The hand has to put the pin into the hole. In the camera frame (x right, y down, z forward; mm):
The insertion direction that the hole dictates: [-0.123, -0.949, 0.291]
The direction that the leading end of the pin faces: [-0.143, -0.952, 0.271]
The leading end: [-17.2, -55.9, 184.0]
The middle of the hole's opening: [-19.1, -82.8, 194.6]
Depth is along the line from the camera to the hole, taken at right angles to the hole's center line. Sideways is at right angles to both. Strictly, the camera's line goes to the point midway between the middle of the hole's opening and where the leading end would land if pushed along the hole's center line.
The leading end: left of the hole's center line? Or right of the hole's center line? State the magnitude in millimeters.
left, 2 mm
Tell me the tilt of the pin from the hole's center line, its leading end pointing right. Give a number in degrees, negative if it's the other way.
-1
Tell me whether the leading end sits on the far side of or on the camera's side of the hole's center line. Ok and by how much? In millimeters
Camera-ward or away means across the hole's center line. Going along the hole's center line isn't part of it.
camera's side, 2 mm
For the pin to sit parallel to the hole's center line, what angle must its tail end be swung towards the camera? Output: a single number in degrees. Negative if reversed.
1
